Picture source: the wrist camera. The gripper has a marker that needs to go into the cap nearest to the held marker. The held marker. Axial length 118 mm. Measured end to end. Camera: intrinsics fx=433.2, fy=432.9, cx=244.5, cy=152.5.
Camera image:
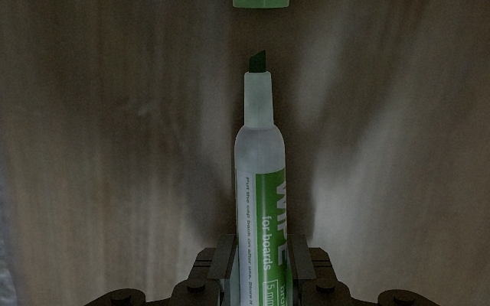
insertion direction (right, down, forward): [-0.01, -0.92, -0.38]
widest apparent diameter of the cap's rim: 48 px
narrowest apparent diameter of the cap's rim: 3 px
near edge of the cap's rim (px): (260, 7)
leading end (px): (259, 49)
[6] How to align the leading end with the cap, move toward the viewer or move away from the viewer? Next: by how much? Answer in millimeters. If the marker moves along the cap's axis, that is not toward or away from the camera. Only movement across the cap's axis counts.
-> Can't tell exactly from this view: somewhere between 12 mm toward and 6 mm away. I'd look again from closer, or from another side.
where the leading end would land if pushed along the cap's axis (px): (260, 5)
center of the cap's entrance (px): (260, 6)
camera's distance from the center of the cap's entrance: 12.9 cm
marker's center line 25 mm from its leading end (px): (261, 131)
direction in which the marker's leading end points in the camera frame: [-0.03, -0.96, -0.28]
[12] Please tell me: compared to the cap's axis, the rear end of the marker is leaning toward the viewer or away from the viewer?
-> toward
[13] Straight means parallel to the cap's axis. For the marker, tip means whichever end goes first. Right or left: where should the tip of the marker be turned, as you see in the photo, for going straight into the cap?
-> right
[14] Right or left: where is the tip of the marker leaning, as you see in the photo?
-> left
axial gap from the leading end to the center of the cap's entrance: 13 mm
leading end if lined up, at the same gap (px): (260, 51)
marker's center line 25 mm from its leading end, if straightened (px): (259, 129)
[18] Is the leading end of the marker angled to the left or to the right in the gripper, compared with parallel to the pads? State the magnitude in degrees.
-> 0°
